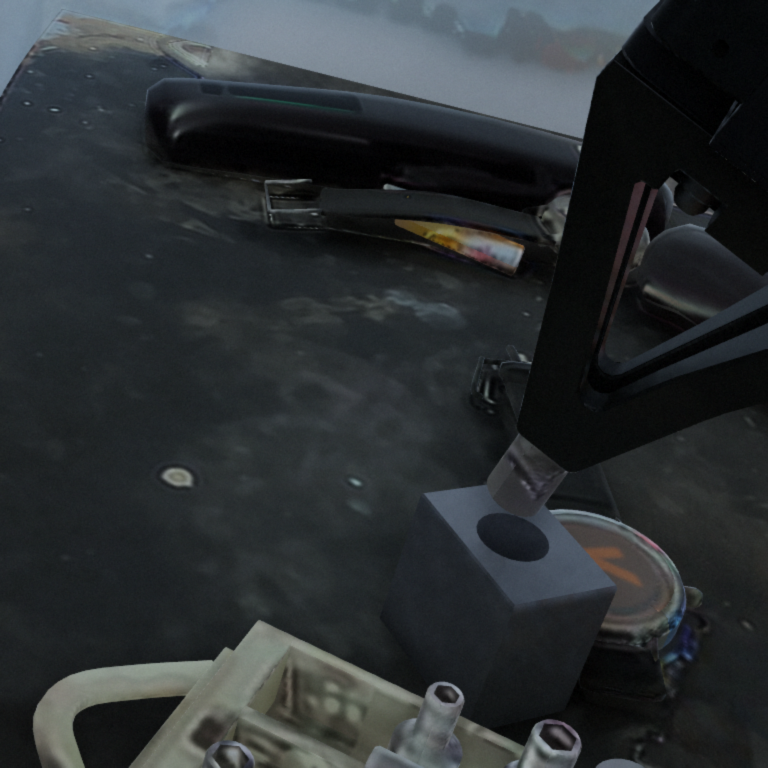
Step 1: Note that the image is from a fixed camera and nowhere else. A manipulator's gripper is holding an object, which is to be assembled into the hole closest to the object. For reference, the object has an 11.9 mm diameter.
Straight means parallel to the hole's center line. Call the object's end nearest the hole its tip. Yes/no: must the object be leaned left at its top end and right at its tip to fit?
yes

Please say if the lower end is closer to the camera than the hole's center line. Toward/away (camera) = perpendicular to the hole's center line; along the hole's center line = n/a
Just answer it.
No

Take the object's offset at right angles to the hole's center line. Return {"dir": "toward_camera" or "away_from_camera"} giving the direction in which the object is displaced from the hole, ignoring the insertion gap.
{"dir": "away_from_camera"}
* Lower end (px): (512, 495)
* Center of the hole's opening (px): (512, 536)
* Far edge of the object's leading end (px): (518, 480)
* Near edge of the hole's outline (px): (505, 557)
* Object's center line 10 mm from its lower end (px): (537, 460)
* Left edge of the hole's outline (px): (477, 523)
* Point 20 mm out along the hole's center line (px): (544, 455)
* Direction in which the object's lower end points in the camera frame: [-0.45, 0.72, 0.53]
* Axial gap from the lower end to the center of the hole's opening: 5.4 mm
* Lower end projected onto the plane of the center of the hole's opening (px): (504, 517)
